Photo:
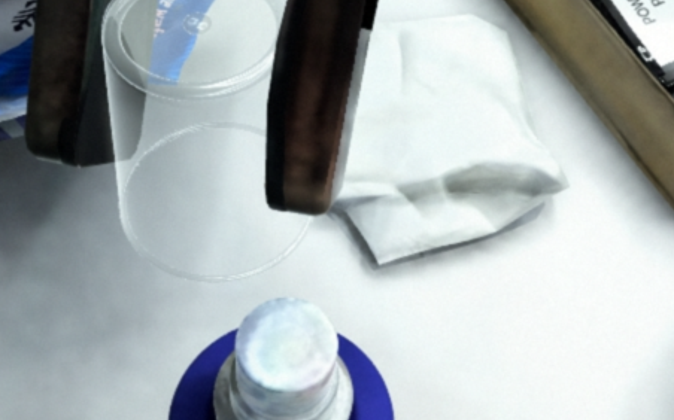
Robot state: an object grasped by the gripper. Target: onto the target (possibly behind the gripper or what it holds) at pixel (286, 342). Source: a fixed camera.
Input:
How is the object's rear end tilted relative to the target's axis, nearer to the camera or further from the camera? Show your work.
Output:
If it were straight, the object would be seen about 29° from end-on
It's seen about 36° from end-on
Its rear end leans 36 - 29 = 7° further from the camera, so its leading end points nearer to the camera
Final answer: further
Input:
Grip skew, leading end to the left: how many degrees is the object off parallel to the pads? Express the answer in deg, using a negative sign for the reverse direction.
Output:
0
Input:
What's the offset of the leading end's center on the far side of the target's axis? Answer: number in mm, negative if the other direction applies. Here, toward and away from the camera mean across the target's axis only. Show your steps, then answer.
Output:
Leading end at [218, 199], target at [286, 342]
Gap along the axis ≈ 32.8 mm
Pushed straight on, it lands at [228, 291]
Its miss has a component of 53.2 px further from the camera
Scale that way ≈ 5.4 px/mm
Offset = 53.2 / 5.4 = 9.9 mm
Final answer: 9.9
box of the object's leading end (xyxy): [119, 124, 315, 283]
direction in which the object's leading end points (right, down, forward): [-0.02, 0.52, 0.85]
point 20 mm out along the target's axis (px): [288, 296]
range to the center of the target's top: 14.9 cm
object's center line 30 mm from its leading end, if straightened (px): [203, 65]
